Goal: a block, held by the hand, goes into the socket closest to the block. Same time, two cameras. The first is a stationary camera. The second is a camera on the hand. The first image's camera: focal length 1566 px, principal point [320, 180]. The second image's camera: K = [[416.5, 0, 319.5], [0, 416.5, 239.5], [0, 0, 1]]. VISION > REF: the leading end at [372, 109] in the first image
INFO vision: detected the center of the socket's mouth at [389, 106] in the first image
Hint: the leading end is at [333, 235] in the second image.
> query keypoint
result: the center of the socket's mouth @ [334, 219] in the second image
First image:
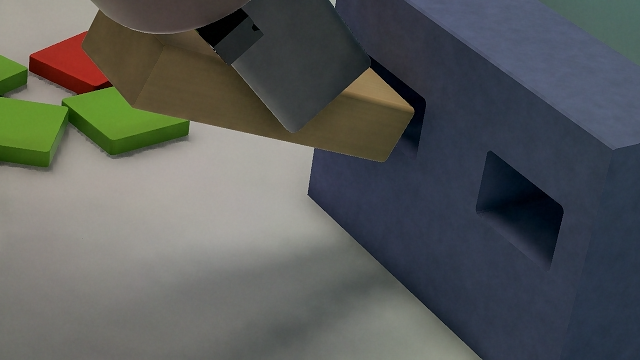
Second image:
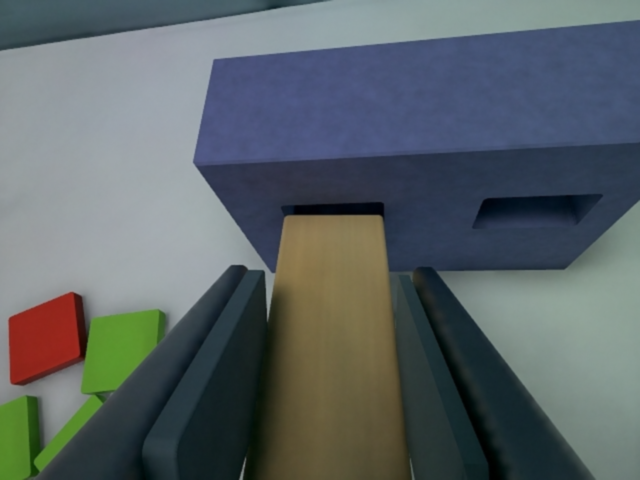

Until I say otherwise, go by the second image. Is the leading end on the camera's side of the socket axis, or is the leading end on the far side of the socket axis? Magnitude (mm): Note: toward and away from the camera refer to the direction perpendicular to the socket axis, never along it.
0.2 mm to the far side
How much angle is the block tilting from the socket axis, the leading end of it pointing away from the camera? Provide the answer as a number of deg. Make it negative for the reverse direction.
+22
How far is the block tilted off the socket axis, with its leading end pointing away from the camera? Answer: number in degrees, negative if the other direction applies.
+22
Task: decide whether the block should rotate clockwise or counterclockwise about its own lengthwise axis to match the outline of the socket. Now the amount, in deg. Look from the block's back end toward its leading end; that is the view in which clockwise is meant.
5° counterclockwise
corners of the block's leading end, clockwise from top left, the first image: [359, 55], [418, 111], [385, 165], [329, 108]
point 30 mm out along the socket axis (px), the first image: [280, 126]
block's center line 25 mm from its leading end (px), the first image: [296, 90]
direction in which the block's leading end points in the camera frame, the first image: [0.70, 0.14, 0.70]
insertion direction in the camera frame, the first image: [0.84, -0.17, 0.52]
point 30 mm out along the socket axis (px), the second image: [331, 332]
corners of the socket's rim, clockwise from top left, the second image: [279, 205], [384, 201], [384, 231], [292, 233]
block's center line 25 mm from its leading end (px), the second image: [331, 312]
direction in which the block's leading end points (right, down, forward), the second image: [0.04, -0.68, 0.73]
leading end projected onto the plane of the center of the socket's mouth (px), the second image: [334, 219]
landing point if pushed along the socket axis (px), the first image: [388, 106]
